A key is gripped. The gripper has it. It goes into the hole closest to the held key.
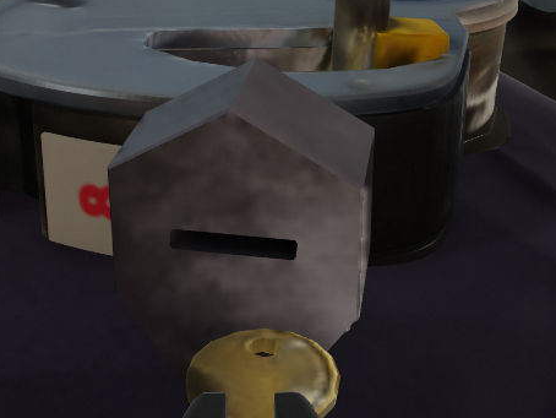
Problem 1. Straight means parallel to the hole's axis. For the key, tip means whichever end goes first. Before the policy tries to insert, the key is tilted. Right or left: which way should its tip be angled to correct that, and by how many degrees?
Right, 9 degrees
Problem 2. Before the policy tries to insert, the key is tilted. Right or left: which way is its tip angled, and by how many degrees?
Left, 9 degrees
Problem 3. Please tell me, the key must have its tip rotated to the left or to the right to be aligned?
To the right.
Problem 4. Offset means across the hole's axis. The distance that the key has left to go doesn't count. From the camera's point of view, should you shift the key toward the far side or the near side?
The far side
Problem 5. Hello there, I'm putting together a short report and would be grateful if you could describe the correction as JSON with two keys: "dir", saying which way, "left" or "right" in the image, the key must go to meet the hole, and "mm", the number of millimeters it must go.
{"dir": "left", "mm": 8.1}
